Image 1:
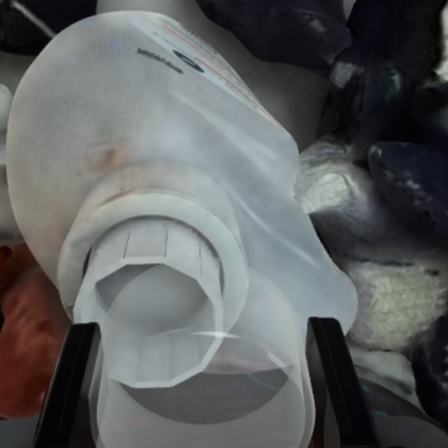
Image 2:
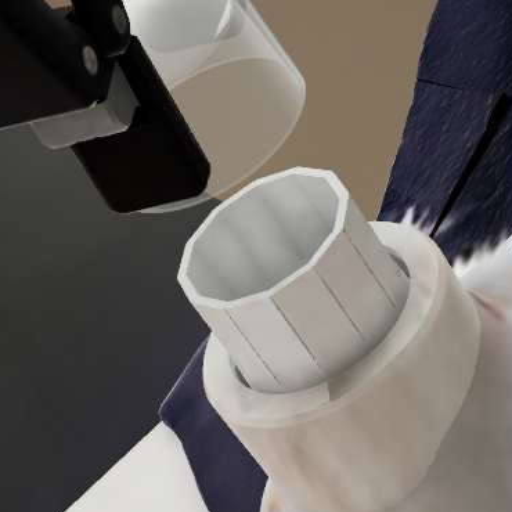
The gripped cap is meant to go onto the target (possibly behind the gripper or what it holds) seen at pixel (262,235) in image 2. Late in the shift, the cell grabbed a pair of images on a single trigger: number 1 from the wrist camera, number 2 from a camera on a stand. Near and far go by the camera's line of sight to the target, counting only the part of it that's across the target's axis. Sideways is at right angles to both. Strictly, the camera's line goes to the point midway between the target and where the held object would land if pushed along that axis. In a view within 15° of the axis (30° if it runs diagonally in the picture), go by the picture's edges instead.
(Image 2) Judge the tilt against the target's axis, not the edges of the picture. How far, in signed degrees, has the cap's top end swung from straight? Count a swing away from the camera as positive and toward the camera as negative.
-2°

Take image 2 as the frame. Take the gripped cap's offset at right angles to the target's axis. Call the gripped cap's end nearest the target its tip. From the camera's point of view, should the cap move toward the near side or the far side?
Toward the near side.

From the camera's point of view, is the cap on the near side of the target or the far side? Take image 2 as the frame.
The far side.
